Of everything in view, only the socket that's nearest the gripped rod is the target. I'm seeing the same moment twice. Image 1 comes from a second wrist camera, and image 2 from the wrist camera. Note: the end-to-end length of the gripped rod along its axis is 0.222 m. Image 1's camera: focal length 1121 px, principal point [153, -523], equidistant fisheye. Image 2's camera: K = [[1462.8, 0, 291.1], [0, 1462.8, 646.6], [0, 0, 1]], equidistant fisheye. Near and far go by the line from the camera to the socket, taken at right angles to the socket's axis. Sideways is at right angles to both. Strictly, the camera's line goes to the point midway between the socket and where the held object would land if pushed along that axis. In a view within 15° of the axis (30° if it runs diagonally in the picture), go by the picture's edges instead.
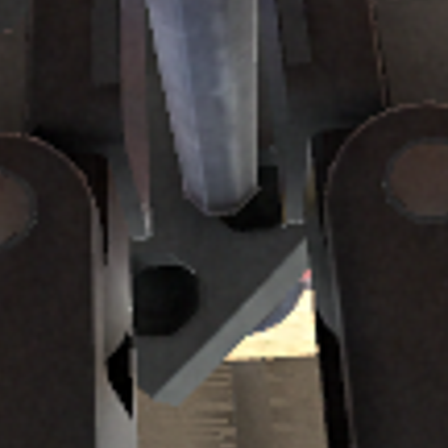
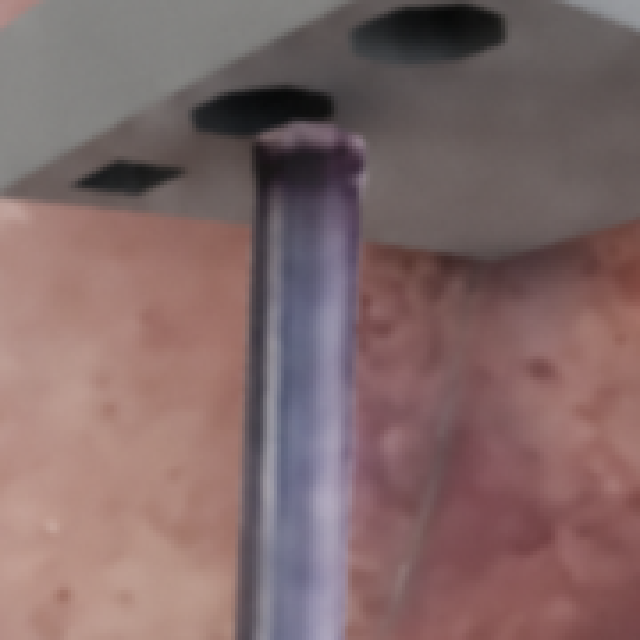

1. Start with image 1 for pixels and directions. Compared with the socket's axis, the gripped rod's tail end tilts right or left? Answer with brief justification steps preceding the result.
Leading end at [219, 183]
50 mm back along its center line: [210, 88]
If it were straight, that would be at [157, 90]
The difference has a component of 46.4 px right
At about 7.51 px/mm, that's 46.4 / 7.51 = 6.2 mm
Its tail end leans asin(6.2 / 50) = 7° that way, so its leading end points left
Final answer: Right
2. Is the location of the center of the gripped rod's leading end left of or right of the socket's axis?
Left
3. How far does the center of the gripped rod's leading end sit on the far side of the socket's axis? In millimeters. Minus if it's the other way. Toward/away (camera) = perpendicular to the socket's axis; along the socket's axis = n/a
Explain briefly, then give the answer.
Image 1: leading end at [219, 183], socket at [252, 189]
Image 2: leading end at [310, 134], socket at [262, 112]
Let g be the gap along the axis, d the offset away from image 1's camera, and s the offset to the right in image 1
s ≈ -4.0 mm
In image 1 it looks 3.7 mm out along the axis: 0.29 g + 0.96 d + 0.03 s = 3.7
In image 2 it looks 3.0 mm out along the axis: 0.94 g + 0.29 d + 0.16 s = 3.0
Solving: g = 2.9 mm, d = 3.1 mm
Final answer: 3.1
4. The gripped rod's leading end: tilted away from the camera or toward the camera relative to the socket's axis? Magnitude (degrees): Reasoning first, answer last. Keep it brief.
If it were straight, the gripped rod would be seen about 18° from end-on
It's seen about 15° from end-on
Its tail end leans 18 - 15 = 3° toward the camera, so its leading end points away from the camera
Final answer: 3° away
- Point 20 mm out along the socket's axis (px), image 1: [234, 159]
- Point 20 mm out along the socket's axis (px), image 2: [280, 284]
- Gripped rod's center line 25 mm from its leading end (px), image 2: [301, 353]
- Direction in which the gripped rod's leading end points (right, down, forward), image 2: [0.04, -1.00, -0.02]
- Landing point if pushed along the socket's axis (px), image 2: [308, 110]
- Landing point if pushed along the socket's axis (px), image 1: [222, 187]
